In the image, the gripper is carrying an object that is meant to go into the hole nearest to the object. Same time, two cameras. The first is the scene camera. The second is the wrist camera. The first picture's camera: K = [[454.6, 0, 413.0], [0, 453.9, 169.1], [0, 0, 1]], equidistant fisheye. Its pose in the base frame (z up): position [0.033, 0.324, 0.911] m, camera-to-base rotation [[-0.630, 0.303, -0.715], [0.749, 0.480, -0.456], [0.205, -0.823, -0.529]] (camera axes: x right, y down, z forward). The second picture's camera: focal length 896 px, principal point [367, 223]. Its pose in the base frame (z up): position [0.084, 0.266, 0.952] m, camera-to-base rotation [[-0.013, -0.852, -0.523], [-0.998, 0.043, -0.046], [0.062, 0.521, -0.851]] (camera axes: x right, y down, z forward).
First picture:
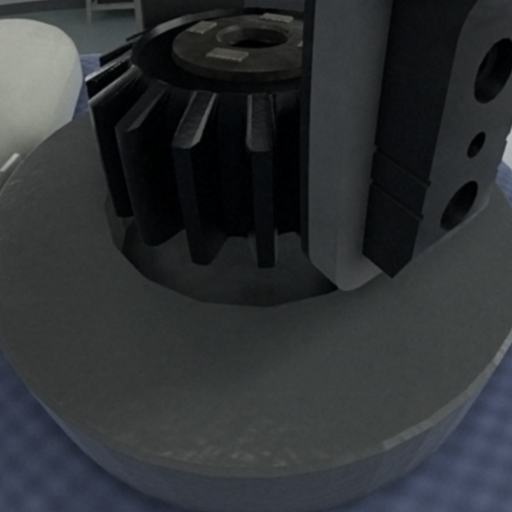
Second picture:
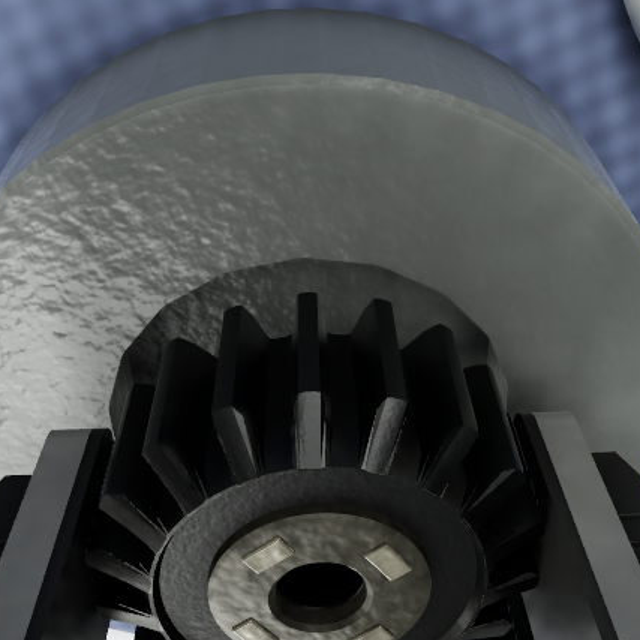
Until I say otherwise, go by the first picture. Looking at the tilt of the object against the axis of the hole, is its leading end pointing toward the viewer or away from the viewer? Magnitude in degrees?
1.0 degrees away

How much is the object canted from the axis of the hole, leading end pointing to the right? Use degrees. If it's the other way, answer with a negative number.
+2.2

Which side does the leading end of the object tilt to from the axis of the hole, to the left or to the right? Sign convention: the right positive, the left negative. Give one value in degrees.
+2.2

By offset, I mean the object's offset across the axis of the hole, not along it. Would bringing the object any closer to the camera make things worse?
No

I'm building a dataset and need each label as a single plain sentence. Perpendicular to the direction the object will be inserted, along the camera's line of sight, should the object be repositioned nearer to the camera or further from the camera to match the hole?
It should be repositioned nearer to the camera.

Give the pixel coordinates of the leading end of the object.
[253, 159]

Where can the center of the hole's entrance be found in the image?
[253, 186]

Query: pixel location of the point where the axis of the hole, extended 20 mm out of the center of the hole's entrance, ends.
[256, 83]

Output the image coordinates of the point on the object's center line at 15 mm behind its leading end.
[253, 80]

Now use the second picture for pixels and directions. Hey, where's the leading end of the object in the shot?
[316, 453]

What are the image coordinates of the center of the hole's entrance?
[311, 422]

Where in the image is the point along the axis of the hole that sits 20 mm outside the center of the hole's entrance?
[313, 543]

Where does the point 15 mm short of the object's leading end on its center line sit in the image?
[319, 543]

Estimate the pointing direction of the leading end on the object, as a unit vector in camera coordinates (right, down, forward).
[-0.07, -0.49, 0.87]

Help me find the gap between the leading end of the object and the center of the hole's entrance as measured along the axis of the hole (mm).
5.3

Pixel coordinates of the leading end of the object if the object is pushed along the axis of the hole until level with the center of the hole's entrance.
[316, 425]

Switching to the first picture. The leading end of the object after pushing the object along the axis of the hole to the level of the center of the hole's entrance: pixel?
[253, 184]

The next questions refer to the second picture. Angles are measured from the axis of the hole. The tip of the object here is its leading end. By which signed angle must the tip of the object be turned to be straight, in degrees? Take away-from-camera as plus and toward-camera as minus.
-2.4°

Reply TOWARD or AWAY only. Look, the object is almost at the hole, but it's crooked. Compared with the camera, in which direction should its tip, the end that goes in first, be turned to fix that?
TOWARD
